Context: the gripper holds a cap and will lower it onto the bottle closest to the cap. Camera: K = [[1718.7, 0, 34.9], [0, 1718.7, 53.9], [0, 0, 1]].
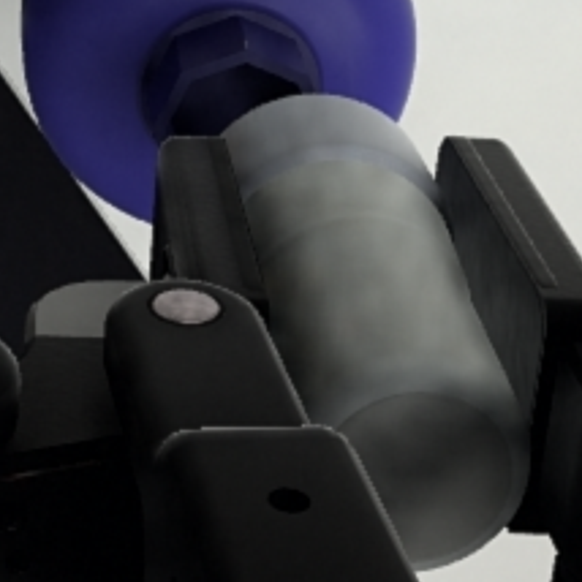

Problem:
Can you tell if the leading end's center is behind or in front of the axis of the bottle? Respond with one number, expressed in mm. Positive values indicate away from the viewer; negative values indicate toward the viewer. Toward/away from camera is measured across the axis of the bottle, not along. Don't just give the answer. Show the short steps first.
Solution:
Leading end at (308, 204), bottle at (240, 130)
Gap along the axis ≈ 15.4 mm
Pushed straight on, it lands at (288, 141)
Its miss has a component of 23.3 px away from the viewer
Scale that way ≈ 8.02 px/mm
Offset = 23.3 / 8.02 = 2.9 mm
Answer: 2.9
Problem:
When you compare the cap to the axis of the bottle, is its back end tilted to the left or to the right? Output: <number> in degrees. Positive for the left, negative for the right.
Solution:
-1
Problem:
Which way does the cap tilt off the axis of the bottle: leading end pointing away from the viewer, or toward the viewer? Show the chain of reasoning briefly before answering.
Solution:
Leading end at (308, 204)
50 mm back along its center line: (409, 469)
If it were straight, that would be at (405, 501)
The difference has a component of 29.7 px toward the viewer
At about 10.67 px/mm, that's 29.7 / 10.67 = 2.8 mm
Its back end leans asin(2.8 / 50) = 3° that way, so its leading end points away from the viewer
Answer: away
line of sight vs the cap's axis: 26°
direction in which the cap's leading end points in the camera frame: [0.00, -0.32, 0.95]
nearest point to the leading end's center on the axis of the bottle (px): (257, 193)
